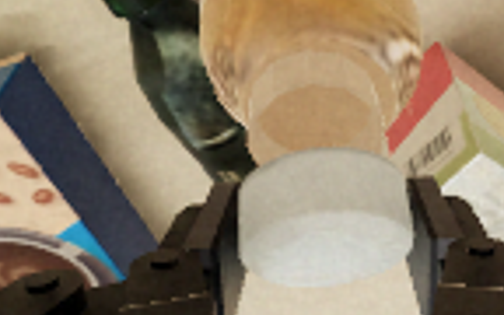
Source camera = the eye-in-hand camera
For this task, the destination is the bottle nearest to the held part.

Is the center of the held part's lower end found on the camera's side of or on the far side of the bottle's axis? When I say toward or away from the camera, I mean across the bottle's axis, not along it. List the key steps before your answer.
Leading end at [322, 189], bottle at [316, 138]
Gap along the axis ≈ 9.0 mm
Pushed straight on, it lands at [320, 166]
Its miss has a component of 27.6 px away from the camera
Scale that way ≈ 3.25 px/mm
Offset = 27.6 / 3.25 = 8.5 mm
So: Far side
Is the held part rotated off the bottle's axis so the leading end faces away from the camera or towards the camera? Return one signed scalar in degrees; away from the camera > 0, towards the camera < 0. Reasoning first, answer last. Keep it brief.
Leading end at [322, 189]
10 mm back along its center line: [325, 228]
If it were straight, that would be at [324, 219]
The difference has a component of 11.3 px away from the camera
At about 3.23 px/mm, that's 11.3 / 3.23 = 3.5 mm
Its rear end leans asin(3.5 / 10) = 20° that way, so its leading end points towards the camera
So: -20
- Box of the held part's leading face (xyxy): [239, 145, 403, 226]
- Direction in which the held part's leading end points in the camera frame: [-0.12, -0.83, 0.55]
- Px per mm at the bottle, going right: 4.2
